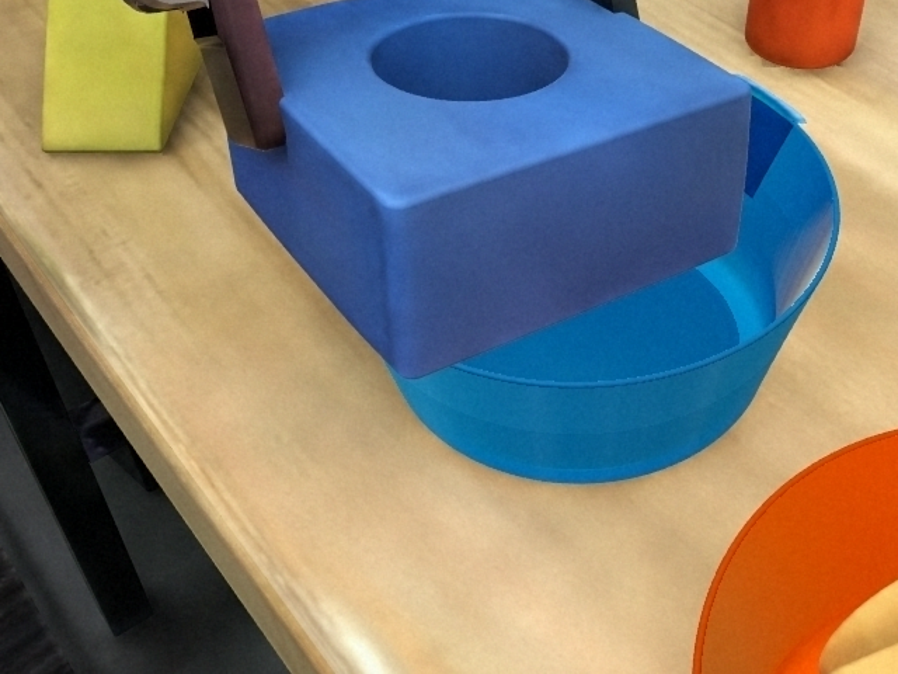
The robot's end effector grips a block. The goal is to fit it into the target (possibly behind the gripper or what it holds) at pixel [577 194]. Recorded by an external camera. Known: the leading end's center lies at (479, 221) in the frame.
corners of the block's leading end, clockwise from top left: (231, 193), (531, 100), (743, 250), (404, 391)
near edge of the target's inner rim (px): (591, 383)
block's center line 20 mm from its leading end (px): (476, 136)
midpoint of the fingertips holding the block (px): (455, 133)
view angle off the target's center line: 51°
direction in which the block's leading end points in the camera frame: [0.00, 0.81, 0.58]
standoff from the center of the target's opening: 0.016 m
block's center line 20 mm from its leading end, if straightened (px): (474, 143)
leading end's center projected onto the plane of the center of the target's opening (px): (482, 276)

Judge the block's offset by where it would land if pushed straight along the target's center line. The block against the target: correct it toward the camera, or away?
away

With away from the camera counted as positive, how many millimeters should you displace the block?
27 mm

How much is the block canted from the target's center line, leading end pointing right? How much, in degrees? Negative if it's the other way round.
-1

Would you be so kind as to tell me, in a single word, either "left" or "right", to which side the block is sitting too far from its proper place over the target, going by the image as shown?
left

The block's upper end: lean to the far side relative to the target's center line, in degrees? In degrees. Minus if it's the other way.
7

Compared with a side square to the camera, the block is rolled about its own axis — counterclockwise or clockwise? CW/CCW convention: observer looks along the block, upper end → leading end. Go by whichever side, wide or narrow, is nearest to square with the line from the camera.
counterclockwise
